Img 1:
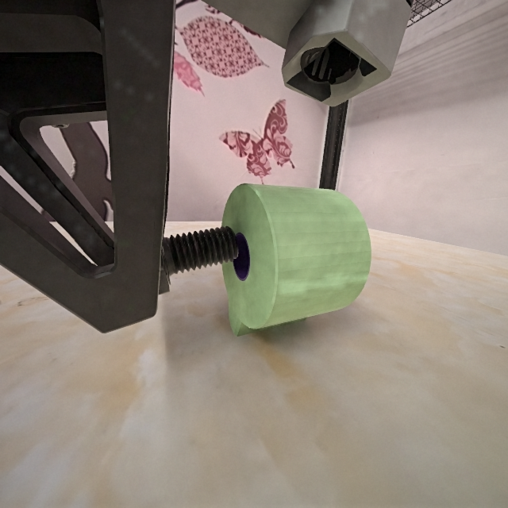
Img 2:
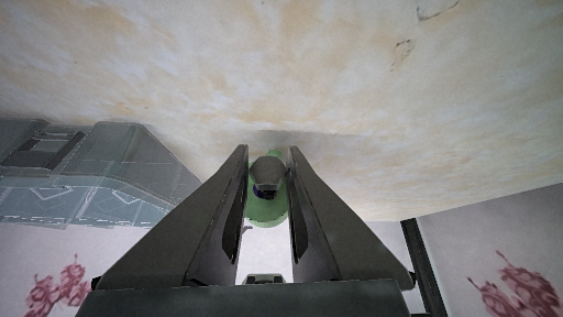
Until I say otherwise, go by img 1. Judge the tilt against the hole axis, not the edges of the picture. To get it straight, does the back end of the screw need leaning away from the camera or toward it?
Toward the camera

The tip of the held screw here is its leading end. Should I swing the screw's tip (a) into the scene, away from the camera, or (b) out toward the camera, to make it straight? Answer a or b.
a

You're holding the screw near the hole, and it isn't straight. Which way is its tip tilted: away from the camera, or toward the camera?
toward

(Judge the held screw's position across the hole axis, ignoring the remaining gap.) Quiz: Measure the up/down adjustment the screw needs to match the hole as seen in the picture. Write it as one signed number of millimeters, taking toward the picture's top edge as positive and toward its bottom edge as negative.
-5.5 mm

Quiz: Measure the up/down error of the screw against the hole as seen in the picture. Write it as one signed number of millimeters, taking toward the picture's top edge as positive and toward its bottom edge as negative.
+5.5 mm

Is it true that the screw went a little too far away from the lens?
Yes

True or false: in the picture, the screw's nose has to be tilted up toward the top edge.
False
